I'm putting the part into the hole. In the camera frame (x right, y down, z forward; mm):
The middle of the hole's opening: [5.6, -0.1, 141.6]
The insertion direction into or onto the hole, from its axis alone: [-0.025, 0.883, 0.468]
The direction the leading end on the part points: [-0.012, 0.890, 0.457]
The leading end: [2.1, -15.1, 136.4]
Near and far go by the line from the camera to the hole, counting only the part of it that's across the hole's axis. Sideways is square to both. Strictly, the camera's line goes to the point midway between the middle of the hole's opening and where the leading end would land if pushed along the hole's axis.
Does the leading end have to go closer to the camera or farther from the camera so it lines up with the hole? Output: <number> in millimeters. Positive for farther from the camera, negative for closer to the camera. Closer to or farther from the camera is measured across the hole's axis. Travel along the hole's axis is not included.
-2
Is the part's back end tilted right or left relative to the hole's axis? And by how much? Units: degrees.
left, 1°
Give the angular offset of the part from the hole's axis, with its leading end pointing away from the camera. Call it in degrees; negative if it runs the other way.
-1
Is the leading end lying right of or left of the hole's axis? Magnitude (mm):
left, 4 mm
